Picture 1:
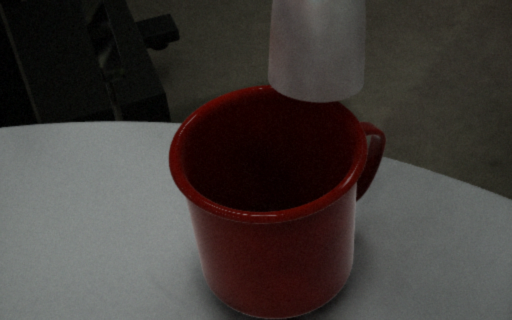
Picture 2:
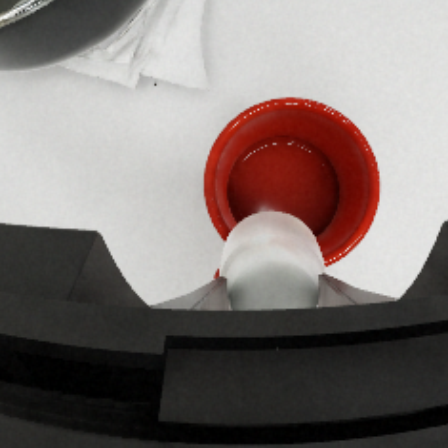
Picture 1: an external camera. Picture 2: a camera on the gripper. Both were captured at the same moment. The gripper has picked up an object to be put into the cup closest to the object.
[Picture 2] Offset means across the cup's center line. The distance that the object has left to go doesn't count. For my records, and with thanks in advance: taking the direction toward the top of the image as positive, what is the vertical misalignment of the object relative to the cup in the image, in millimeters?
-35.9 mm
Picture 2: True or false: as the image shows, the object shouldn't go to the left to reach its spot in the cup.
True
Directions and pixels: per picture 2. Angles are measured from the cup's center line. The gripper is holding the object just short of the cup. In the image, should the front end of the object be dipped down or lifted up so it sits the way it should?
down
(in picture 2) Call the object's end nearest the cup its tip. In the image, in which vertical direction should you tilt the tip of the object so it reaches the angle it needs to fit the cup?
Down
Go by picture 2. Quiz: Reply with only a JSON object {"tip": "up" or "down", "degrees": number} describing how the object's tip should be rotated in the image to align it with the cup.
{"tip": "down", "degrees": 12}
